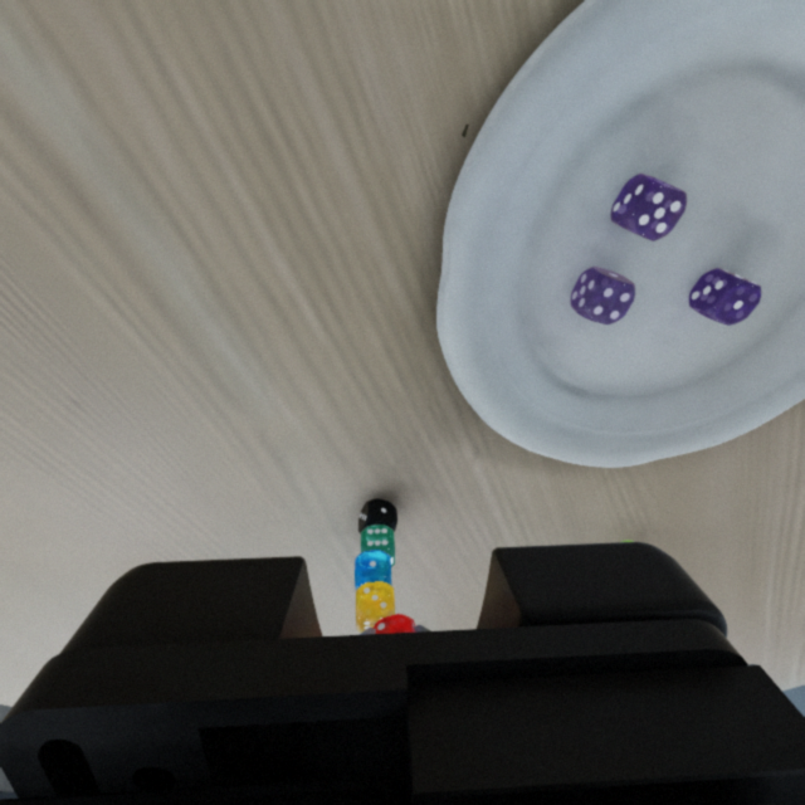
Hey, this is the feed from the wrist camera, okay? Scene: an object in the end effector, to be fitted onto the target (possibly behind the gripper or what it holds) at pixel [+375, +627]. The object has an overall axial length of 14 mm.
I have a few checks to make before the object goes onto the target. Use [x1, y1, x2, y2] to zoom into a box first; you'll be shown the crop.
[350, 540, 490, 680]
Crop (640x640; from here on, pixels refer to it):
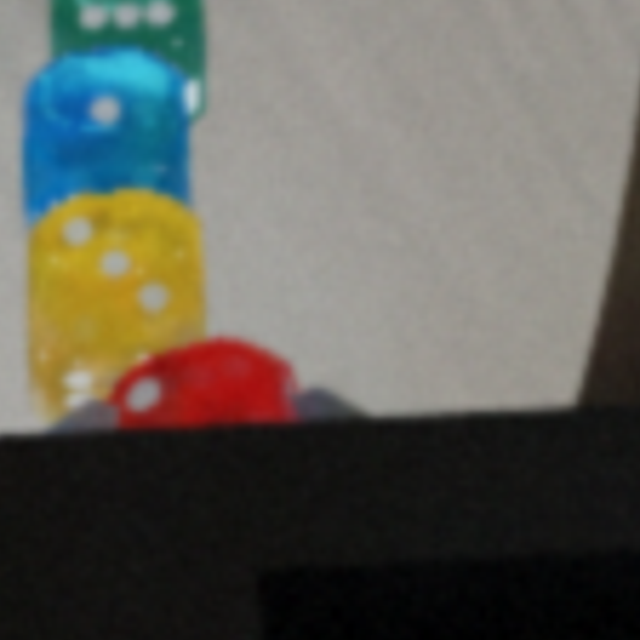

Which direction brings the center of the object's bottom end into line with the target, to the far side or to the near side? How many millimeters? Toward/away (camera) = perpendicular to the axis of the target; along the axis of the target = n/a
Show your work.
Leading end at [210, 403], target at [119, 398]
Gap along the axis ≈ 4.1 mm
Pushed straight on, it lands at [208, 350]
Its miss has a component of 42.8 px to the near side
Scale that way ≈ 7.01 px/mm
Offset = 42.8 / 7.01 = 6.1 mm
Final answer: far side, 6.1 mm

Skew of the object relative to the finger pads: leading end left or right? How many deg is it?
Can't tell exactly from this view: probably between 22° left and 35° right. A closer look or another angle would help.

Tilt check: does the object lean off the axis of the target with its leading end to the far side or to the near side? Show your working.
Leading end at [210, 403]
10 mm back along its center line: [215, 524]
If it were straight, that would be at [218, 542]
The difference has a component of 15.2 px to the near side
At about 7.04 px/mm, that's 15.2 / 7.04 = 2.2 mm
Its back end leans asin(2.2 / 10) = 13° that way, so its leading end points to the far side
Final answer: far side

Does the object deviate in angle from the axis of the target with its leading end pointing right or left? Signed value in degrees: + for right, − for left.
1

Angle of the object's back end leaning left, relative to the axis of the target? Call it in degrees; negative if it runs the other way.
1

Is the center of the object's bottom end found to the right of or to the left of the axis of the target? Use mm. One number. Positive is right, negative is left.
7.0

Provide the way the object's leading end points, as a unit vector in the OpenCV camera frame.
[-0.05, -0.38, 0.92]

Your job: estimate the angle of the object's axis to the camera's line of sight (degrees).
49°

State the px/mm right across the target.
12.9

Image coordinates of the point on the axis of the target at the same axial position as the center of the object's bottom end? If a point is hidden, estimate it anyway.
[120, 451]
